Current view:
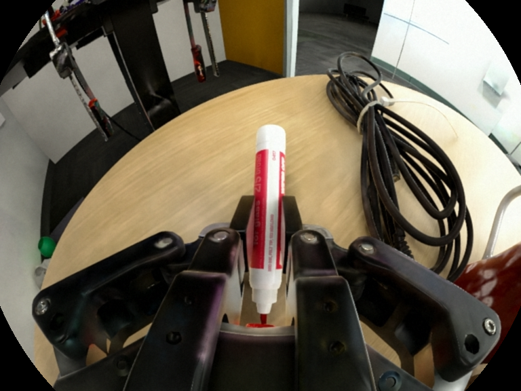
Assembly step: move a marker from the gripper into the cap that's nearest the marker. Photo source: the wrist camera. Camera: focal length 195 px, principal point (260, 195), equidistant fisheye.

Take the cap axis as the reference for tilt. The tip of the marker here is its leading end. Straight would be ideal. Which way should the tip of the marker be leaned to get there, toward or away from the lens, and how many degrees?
Toward the lens, 15°

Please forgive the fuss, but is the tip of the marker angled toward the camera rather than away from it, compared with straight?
No

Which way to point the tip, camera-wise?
Toward the camera.

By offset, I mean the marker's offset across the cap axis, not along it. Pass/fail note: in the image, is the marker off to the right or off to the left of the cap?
Off to the right

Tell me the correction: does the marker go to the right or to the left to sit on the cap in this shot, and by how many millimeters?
To the left, 1.3 millimeters
